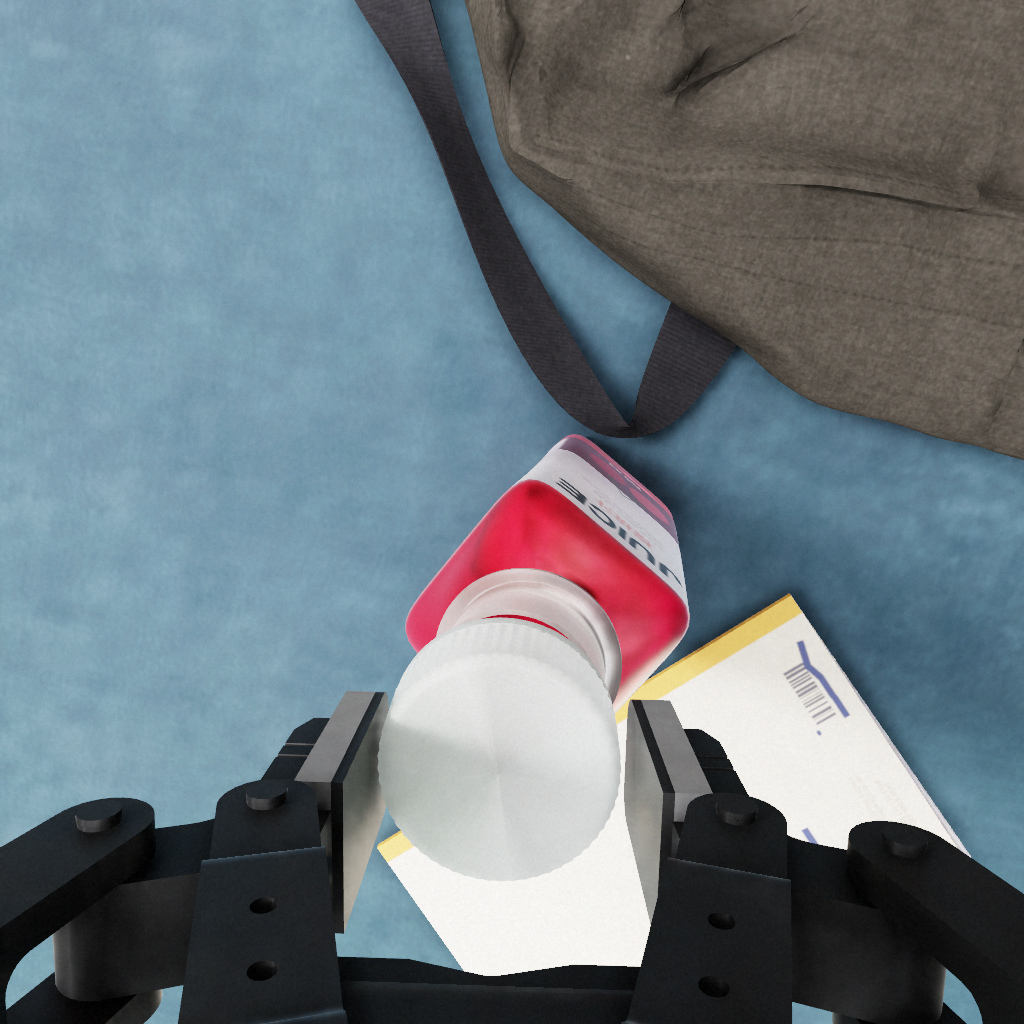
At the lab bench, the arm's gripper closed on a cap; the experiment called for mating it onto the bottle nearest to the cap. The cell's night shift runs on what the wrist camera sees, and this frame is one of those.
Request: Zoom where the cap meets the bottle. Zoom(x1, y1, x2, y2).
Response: zoom(330, 510, 690, 870)
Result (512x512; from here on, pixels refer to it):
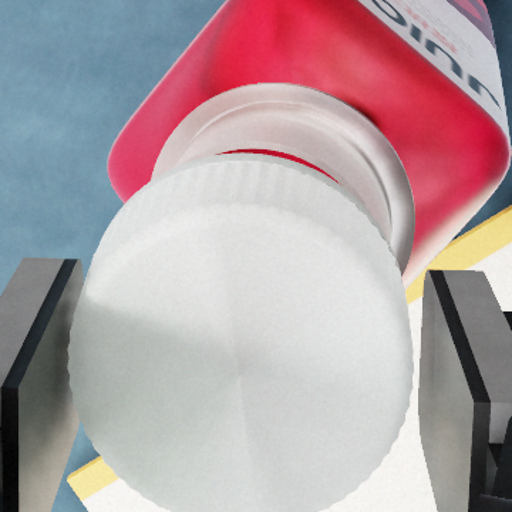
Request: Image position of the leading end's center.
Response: (246, 305)
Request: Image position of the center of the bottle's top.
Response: (259, 263)
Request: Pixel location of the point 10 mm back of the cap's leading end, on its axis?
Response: (243, 340)
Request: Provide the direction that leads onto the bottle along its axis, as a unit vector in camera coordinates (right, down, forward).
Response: [0.15, -0.17, 0.97]
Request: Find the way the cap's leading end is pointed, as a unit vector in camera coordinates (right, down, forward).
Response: [0.02, -0.19, 0.98]
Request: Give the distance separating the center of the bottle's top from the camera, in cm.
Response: 17.3 cm
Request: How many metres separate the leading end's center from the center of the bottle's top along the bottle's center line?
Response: 0.0097 m
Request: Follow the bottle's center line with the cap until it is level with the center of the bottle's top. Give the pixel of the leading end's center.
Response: (257, 276)
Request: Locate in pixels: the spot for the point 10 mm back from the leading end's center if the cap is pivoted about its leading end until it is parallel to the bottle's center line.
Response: (233, 339)
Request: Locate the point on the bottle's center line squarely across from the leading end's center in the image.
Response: (248, 292)
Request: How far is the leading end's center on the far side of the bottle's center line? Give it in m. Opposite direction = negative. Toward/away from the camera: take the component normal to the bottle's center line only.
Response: 0.0018
